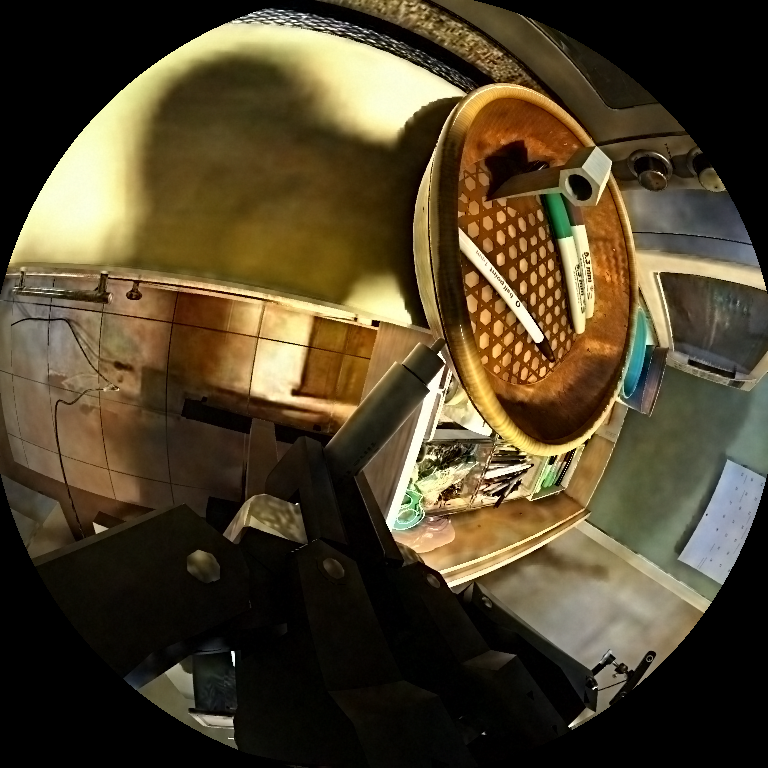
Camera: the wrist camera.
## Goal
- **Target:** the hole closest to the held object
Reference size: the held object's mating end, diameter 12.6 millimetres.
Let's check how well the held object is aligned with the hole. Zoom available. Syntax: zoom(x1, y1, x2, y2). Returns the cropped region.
zoom(290, 120, 750, 580)
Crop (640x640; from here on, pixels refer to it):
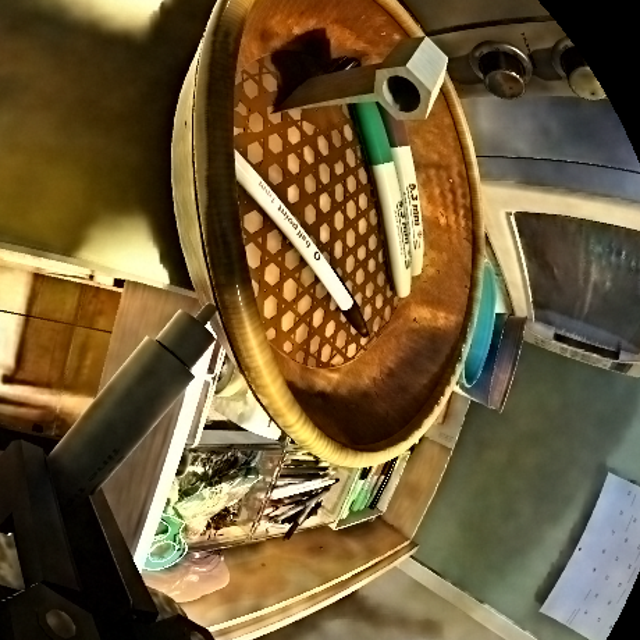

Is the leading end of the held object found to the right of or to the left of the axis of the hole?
left

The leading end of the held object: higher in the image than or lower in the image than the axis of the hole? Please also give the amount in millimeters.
3.8 mm higher

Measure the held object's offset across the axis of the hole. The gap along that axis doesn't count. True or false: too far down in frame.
False

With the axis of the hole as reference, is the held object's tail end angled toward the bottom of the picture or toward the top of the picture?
down

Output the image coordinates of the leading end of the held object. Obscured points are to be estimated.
(214, 304)

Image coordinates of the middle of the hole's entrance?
(401, 94)

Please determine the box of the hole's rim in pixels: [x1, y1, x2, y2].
[382, 75, 420, 112]

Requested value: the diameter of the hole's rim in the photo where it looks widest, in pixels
43

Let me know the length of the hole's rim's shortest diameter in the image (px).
31

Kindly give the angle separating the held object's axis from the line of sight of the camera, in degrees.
76

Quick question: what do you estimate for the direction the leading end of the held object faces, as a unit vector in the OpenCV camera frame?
[0.65, -0.76, -0.03]

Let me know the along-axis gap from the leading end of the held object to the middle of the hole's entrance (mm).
112.1

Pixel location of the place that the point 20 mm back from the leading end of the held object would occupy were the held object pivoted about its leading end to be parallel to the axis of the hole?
(149, 383)

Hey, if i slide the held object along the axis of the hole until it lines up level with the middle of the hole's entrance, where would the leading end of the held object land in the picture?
(391, 75)
